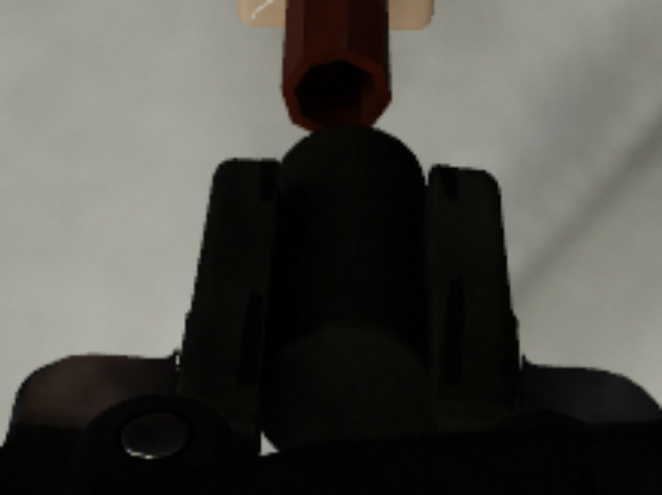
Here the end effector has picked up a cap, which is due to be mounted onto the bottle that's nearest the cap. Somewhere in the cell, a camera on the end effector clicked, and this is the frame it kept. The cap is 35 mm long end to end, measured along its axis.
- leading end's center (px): x=349, y=190
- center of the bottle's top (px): x=336, y=94
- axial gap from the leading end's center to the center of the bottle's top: 11.4 mm
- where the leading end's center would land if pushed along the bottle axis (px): x=349, y=127

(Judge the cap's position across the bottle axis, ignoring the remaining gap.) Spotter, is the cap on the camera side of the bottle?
No

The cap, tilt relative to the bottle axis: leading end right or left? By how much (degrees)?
0 degrees

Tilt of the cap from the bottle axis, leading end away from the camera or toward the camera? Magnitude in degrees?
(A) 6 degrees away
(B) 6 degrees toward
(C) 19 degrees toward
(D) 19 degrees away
A

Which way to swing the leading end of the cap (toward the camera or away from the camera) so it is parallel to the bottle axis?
toward
